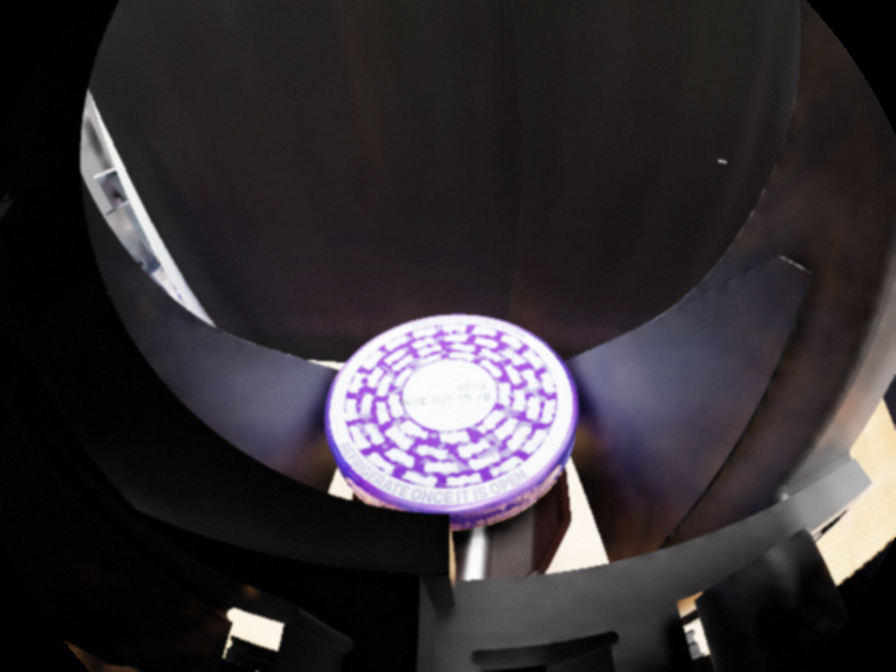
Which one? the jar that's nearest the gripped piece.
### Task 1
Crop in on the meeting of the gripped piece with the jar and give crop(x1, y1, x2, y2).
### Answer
crop(180, 170, 680, 670)
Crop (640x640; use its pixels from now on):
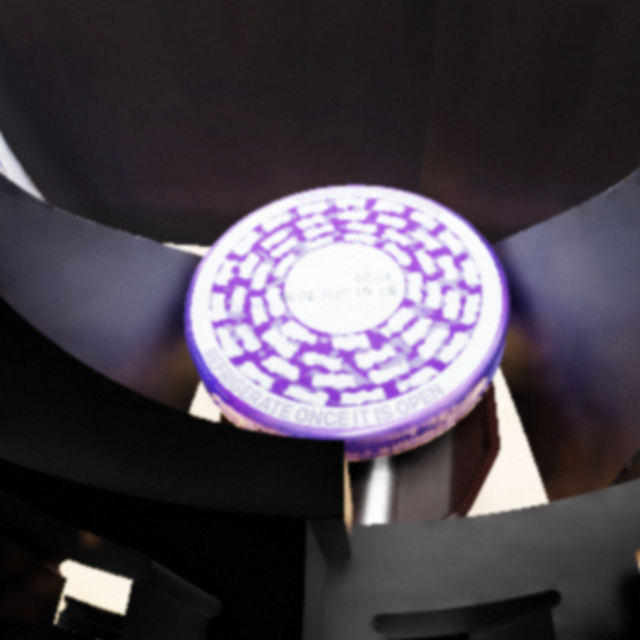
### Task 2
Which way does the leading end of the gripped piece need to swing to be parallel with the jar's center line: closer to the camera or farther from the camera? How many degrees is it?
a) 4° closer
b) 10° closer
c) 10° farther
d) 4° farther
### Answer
c
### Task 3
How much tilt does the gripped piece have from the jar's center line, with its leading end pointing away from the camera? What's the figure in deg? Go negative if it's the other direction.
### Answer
-10
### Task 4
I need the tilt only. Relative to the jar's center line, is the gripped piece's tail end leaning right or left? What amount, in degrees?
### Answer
0°
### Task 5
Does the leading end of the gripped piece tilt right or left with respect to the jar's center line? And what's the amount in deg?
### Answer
0°
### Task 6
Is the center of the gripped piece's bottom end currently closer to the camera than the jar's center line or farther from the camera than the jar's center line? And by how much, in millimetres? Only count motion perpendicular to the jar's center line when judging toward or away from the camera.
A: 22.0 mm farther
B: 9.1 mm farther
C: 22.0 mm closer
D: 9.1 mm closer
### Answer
A
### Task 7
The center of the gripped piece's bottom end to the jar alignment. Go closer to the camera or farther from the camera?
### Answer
closer
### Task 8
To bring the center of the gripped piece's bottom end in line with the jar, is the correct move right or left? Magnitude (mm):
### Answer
right, 0.1 mm
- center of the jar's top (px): (358, 419)
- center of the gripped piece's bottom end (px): (346, 309)
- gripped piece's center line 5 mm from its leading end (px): (345, 294)
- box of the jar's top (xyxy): [217, 296, 501, 560]
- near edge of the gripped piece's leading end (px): (361, 461)
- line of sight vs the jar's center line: 14°
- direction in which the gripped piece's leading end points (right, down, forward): [0.07, 0.77, 0.63]
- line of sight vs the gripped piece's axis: 38°
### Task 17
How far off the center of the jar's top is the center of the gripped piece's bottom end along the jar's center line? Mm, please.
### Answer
Hard to tell when looking along the axis: about 4 to 15 mm. A side view would help.
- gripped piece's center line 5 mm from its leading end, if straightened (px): (345, 297)
